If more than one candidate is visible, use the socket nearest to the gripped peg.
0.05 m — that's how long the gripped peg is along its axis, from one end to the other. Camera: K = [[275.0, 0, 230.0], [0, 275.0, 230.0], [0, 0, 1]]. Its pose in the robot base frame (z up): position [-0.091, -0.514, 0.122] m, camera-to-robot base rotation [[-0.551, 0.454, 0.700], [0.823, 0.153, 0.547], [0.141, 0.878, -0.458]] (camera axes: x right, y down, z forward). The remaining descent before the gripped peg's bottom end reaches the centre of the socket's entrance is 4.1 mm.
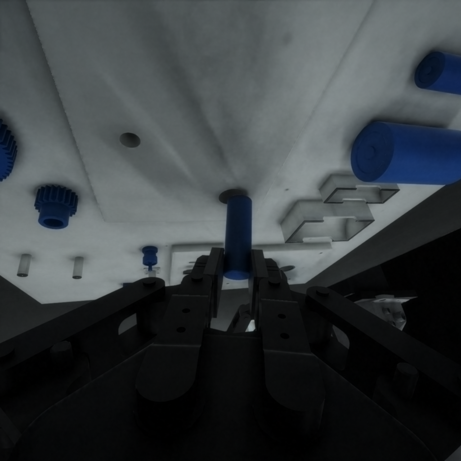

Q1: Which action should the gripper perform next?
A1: Swing the gripped peg's back end 11° right, pivoting on its leading end. Move the gripped peg 0.0047 m left. Then push it straight in.
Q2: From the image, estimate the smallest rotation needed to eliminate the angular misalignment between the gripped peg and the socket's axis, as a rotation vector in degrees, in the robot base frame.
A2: [-9, -6, 0]
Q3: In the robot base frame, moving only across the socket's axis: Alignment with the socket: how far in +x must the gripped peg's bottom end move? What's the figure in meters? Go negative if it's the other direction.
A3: +0.0027
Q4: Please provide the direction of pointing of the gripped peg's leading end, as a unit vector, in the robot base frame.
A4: [-0.10, 0.16, -0.98]
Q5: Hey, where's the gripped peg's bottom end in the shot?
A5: [239, 201]
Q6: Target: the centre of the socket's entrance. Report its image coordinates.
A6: [231, 197]
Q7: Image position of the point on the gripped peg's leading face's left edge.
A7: [227, 201]
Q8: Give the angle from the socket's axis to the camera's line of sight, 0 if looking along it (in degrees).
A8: 56°
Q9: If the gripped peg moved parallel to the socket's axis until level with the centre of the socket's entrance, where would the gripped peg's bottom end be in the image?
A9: [238, 196]
